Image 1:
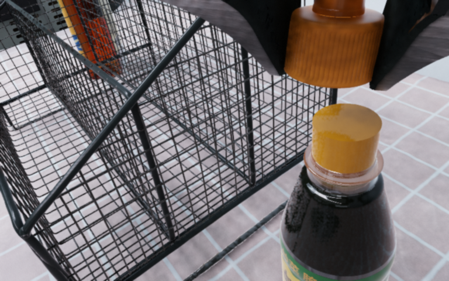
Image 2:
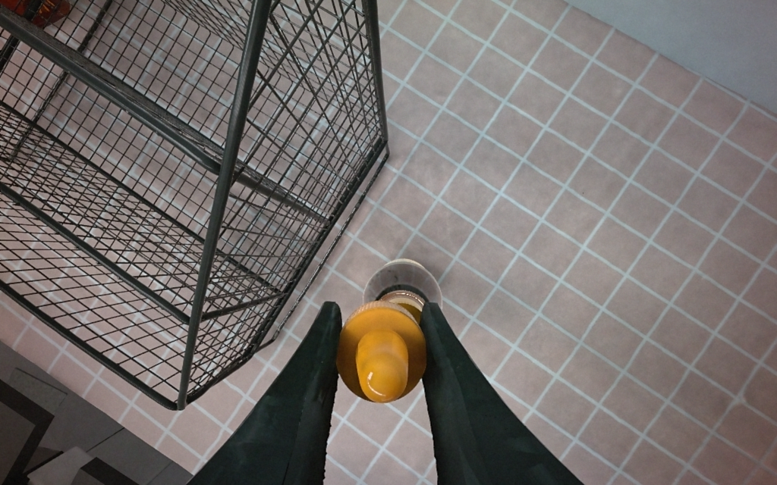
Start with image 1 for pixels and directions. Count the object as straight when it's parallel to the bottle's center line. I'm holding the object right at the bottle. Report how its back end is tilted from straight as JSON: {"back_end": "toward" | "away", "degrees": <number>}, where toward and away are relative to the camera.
{"back_end": "away", "degrees": 7}

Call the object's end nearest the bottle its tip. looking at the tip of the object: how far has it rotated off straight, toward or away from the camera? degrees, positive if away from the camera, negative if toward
-7°

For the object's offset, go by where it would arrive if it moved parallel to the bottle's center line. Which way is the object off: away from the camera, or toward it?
away

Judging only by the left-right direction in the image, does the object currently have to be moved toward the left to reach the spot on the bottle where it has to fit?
No

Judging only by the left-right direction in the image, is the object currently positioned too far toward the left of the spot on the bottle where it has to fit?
Yes

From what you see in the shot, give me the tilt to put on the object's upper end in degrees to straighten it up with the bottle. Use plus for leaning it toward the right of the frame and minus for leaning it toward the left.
-6°

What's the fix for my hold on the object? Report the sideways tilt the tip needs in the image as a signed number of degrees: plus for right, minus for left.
6°

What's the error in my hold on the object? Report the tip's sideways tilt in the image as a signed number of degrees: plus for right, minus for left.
-6°
